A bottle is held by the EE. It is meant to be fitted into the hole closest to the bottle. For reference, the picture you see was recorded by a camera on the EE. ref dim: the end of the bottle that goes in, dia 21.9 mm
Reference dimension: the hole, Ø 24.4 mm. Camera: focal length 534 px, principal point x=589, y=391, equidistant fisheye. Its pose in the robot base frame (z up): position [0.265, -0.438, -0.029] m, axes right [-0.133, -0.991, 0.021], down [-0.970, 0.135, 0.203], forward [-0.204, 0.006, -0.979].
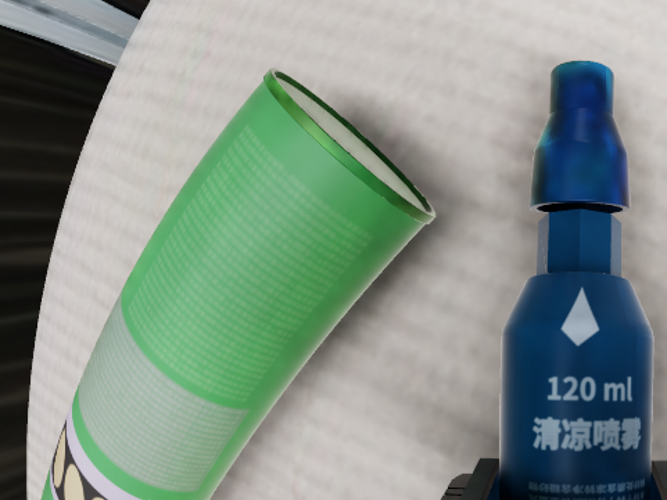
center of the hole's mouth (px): x=579, y=209
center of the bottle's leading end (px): x=579, y=222
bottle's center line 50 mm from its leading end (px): x=576, y=397
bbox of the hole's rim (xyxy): [537, 202, 622, 214]
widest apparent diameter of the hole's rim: 86 px
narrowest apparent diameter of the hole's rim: 12 px
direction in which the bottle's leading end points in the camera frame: [0.02, -1.00, -0.01]
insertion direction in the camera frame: [0.02, -0.98, -0.20]
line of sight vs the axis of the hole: 82°
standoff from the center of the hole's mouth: 4.1 mm
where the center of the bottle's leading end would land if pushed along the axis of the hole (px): x=580, y=208
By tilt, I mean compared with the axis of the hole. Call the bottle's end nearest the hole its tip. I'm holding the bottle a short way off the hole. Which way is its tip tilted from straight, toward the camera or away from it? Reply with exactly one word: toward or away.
away
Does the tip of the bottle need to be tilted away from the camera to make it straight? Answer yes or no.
no
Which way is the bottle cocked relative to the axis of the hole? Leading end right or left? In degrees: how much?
0°
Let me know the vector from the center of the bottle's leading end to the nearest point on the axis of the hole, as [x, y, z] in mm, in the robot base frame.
[0.0, 0.1, -1.7]
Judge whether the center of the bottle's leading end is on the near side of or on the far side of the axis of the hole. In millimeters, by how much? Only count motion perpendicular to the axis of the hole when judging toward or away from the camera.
Unclear from this view: probably between 12.0 mm to the near side and 1.0 mm to the far side. I'd look again from closer, or from another side.
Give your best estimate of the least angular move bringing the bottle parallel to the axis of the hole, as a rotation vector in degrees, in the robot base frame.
[-2, -11, 0]
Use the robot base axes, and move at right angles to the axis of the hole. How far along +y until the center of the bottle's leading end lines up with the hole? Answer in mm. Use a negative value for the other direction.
0.1
